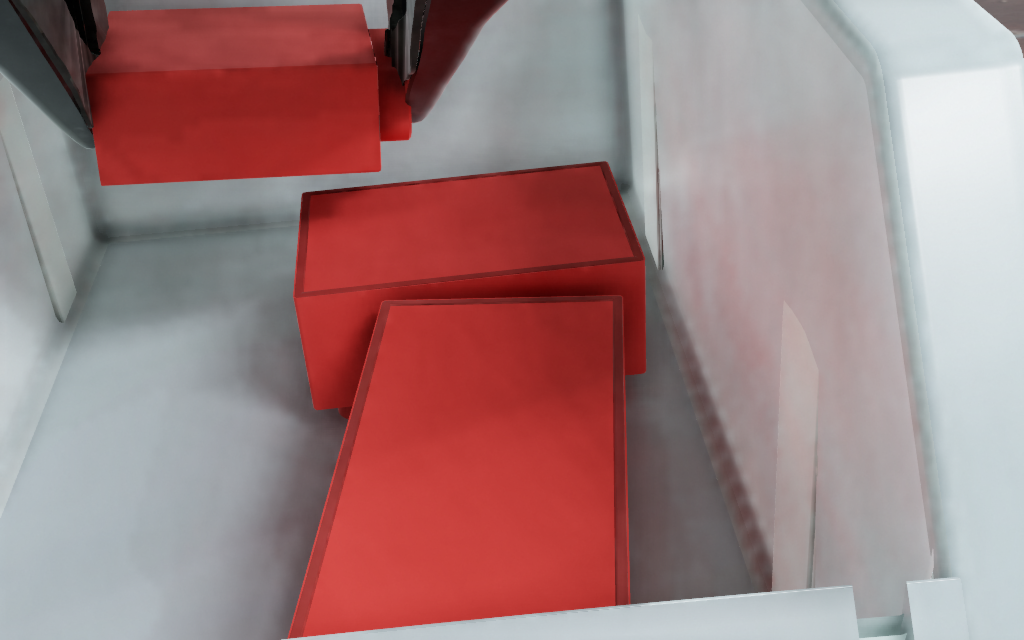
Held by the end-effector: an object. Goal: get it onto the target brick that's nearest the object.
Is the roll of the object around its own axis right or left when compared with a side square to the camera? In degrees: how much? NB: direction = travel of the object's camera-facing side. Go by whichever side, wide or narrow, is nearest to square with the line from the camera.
left, 2.7°
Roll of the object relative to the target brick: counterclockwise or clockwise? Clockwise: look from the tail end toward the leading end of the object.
counterclockwise
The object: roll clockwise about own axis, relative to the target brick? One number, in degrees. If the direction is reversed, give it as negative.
-3.8
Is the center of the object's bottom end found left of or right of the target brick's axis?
left
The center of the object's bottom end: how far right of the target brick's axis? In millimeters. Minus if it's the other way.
-29.7
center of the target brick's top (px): (462, 223)
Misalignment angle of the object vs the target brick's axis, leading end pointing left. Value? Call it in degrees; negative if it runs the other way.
5.0
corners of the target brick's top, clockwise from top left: (300, 191), (608, 159), (648, 260), (291, 299)
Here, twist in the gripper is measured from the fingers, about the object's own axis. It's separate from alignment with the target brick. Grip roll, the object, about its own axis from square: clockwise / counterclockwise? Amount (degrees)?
clockwise, 0.7°
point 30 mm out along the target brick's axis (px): (443, 24)
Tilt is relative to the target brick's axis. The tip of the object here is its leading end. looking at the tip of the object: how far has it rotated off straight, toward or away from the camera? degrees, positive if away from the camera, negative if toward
-3.1°
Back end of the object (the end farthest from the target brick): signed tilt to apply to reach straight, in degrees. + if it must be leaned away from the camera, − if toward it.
-3.1°
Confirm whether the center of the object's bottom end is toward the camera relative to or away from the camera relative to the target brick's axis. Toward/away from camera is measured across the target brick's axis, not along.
away
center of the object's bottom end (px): (245, 139)
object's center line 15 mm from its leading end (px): (235, 41)
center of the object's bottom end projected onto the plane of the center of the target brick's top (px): (257, 200)
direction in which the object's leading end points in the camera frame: [-0.01, 0.88, 0.48]
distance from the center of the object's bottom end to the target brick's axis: 33.9 mm
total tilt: 5.9°
